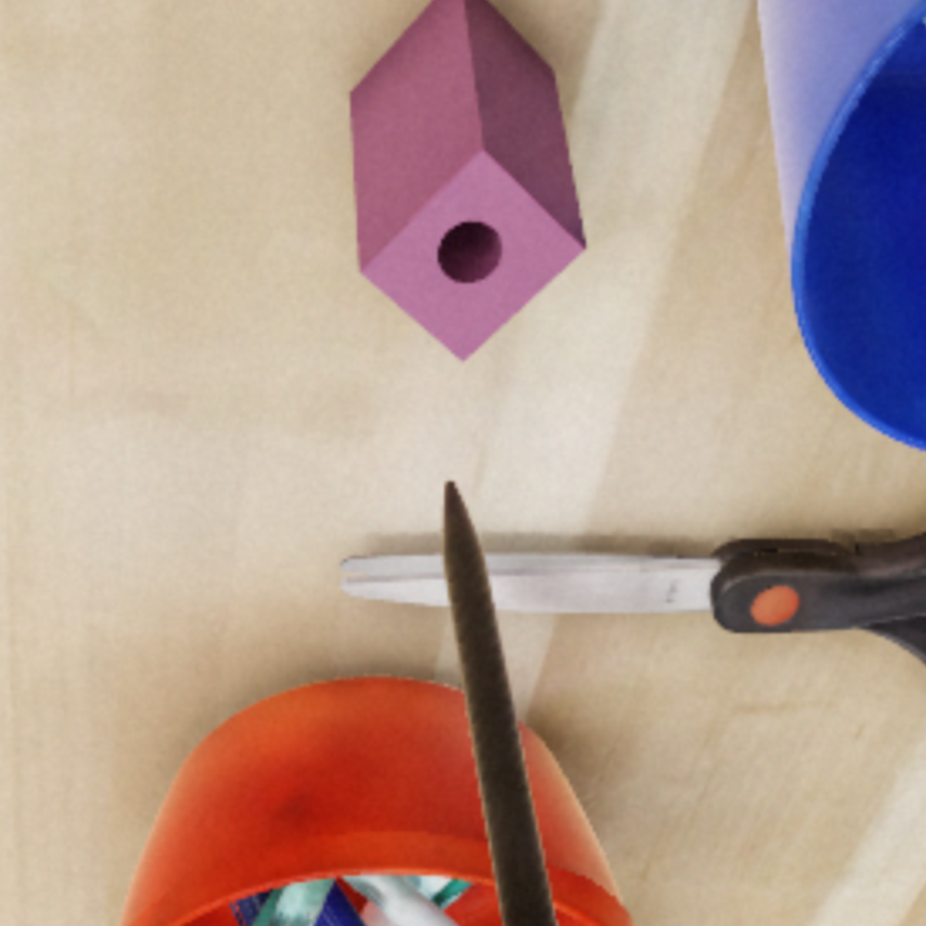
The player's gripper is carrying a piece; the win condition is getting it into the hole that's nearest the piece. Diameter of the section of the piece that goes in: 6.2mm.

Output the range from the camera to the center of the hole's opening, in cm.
30.6 cm

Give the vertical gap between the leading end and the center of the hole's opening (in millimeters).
42.8

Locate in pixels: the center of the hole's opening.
(469, 252)

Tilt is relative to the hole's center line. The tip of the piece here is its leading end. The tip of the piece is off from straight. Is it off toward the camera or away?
away

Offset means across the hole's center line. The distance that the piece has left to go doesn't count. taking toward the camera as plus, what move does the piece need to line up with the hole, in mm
+10.9 mm

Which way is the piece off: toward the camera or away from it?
Away from the camera, 10.9 mm.

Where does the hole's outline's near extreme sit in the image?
(466, 221)

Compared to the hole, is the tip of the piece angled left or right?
Left.

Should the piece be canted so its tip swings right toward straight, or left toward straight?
Right

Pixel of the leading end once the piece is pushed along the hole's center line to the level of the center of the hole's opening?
(434, 321)

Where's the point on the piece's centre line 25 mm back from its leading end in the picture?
(466, 575)

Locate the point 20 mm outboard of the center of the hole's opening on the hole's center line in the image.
(478, 325)

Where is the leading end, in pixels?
(450, 484)
